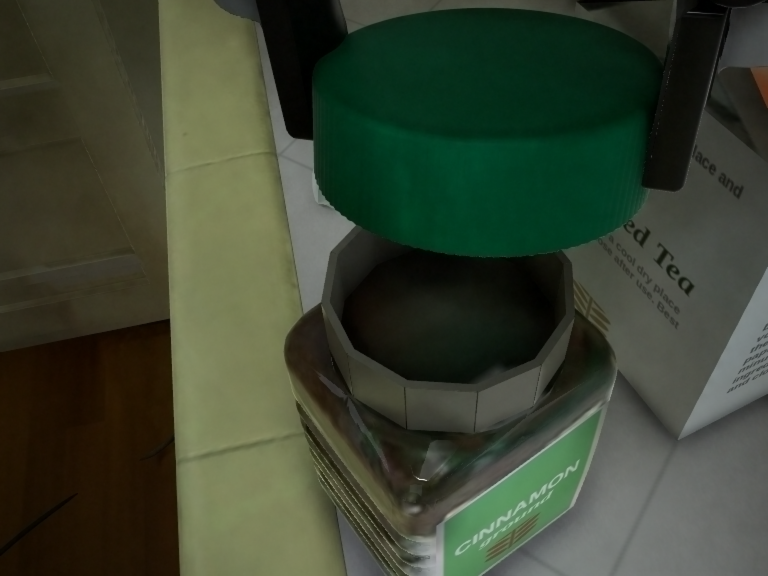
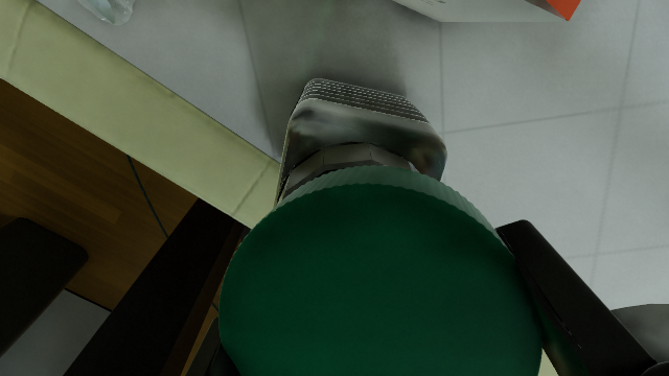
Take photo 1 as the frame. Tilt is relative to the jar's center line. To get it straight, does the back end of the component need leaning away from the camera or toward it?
Toward the camera
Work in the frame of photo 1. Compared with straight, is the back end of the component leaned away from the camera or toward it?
Away from the camera
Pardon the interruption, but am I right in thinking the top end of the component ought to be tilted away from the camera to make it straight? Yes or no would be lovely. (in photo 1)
No
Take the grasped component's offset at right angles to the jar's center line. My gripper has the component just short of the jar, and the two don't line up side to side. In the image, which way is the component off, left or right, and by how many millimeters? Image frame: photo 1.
Right, 6 mm
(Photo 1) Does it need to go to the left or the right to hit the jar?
left
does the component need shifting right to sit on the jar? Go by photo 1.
no
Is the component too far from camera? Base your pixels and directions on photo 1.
Yes
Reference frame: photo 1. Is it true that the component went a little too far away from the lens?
Yes
